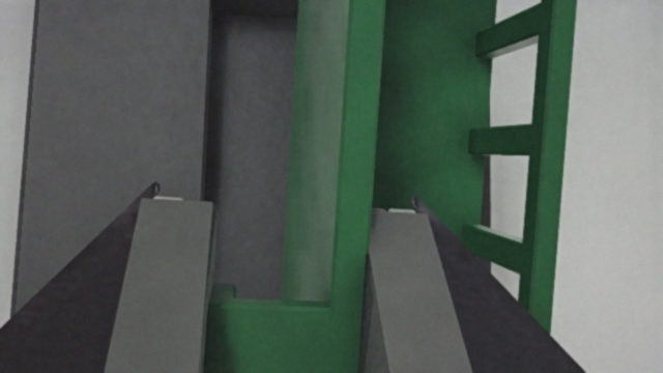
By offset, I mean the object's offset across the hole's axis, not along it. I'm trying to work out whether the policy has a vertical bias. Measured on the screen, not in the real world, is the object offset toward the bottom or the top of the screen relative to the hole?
Top
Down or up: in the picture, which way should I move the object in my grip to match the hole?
down
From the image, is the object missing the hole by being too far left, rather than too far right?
No
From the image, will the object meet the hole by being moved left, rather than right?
Yes
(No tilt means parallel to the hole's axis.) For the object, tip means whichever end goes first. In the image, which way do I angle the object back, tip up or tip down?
Tip down
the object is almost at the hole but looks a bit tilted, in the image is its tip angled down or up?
its tip is angled up.
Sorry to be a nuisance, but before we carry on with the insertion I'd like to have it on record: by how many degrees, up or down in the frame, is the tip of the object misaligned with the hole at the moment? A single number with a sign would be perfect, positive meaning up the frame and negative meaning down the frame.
+10.3°
